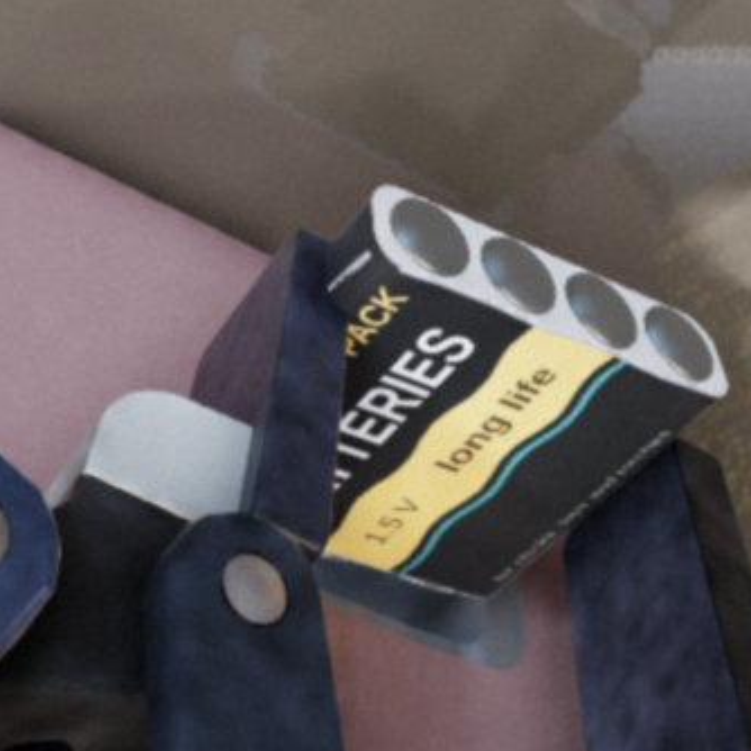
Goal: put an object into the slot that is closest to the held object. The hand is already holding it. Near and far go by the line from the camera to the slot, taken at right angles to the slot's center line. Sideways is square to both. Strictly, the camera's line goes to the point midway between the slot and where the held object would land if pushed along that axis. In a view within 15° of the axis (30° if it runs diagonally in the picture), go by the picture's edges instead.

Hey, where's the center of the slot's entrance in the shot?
(321, 536)

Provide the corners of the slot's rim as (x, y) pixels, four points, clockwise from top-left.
(155, 415), (485, 560), (486, 658), (128, 508)

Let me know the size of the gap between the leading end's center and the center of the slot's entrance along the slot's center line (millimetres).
1.9 mm

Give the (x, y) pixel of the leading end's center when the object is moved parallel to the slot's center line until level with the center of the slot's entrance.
(329, 527)

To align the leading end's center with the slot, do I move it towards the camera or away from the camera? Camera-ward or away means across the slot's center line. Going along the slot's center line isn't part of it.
Towards

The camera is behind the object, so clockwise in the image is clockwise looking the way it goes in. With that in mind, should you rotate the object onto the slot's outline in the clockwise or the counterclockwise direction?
Rotate it in the clockwise direction.

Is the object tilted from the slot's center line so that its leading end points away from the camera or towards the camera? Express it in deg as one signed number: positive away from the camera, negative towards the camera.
-2

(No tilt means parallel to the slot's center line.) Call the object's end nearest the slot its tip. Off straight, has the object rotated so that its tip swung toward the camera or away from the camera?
Toward the camera

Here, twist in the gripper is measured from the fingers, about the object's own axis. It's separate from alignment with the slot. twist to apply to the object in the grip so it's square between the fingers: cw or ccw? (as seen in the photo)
cw

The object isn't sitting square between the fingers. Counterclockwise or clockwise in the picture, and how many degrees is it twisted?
Counterclockwise, 10°

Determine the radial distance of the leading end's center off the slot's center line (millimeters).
1.7 mm
